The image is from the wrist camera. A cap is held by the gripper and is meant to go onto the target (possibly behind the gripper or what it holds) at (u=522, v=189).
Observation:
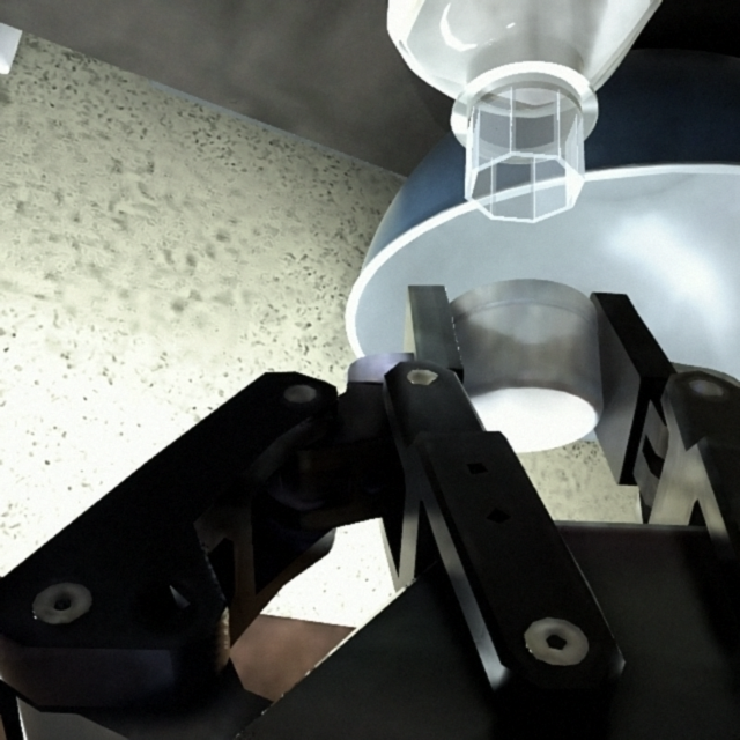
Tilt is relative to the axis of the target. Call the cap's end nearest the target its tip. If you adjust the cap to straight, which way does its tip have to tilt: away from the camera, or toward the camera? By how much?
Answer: Toward the camera, 5 degrees
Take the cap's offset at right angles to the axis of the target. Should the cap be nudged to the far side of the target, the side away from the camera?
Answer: Yes
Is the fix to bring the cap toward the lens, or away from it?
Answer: Away from the lens, 4.1 mm.
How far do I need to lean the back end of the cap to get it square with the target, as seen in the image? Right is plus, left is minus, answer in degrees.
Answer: -4°
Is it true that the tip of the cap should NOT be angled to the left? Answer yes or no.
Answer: yes
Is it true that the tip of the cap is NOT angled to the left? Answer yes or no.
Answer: no
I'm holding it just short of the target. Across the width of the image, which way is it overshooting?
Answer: To the left.
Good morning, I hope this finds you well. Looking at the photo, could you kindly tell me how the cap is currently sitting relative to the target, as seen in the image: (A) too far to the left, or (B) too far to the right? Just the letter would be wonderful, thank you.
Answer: A
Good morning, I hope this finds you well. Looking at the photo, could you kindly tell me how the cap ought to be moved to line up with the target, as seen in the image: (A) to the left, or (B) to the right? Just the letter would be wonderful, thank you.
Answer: B
